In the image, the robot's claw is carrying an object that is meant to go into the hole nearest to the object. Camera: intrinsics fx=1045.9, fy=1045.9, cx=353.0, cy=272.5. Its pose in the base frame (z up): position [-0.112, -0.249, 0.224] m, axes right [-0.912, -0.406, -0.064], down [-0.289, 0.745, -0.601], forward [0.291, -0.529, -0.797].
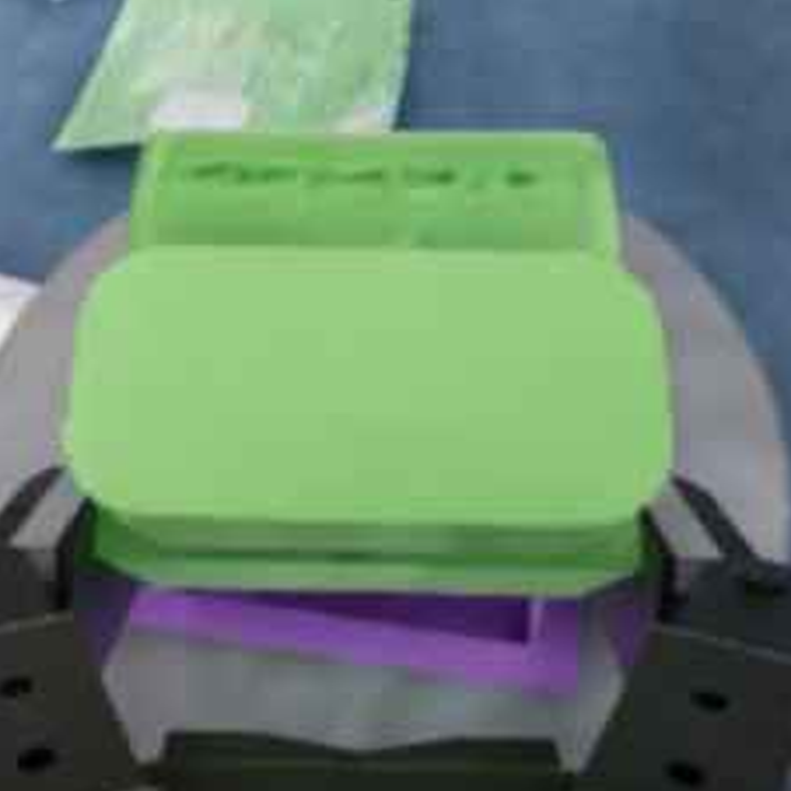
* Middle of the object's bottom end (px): (369, 384)
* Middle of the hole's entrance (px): (361, 429)
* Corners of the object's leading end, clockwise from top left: (188, 201), (560, 207), (581, 597), (152, 587)
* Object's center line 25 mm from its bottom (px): (369, 334)
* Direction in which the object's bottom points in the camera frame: [0.02, 0.38, 0.93]
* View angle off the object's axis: 16 deg
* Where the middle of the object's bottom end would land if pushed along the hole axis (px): (376, 448)
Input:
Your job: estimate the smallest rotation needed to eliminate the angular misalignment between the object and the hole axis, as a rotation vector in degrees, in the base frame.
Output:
[13, 9, 0]
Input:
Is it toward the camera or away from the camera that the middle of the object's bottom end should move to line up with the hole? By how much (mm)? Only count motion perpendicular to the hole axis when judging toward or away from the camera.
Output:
4.0 mm away
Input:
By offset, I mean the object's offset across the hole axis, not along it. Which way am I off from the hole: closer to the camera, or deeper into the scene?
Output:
Closer to the camera.
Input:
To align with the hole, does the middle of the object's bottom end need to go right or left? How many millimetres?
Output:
2.3 mm left
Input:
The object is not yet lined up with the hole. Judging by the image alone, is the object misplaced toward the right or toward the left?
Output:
Toward the right
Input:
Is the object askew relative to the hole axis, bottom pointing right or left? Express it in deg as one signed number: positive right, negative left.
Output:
-1
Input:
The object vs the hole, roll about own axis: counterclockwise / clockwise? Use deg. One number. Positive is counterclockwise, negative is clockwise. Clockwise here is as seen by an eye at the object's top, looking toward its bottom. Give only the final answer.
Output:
8
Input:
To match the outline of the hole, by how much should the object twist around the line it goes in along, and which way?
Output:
Clockwise, 8°.
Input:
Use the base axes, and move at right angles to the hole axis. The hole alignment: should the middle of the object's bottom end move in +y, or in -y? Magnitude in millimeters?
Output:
2.4 mm -y
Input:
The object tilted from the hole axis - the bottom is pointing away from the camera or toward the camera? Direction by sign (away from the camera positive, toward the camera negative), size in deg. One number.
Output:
15
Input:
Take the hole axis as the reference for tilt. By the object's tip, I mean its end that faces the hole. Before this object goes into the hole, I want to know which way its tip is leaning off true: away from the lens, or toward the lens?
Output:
Away from the lens
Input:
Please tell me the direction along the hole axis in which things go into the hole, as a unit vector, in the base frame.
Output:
[0.00, 0.00, -1.00]
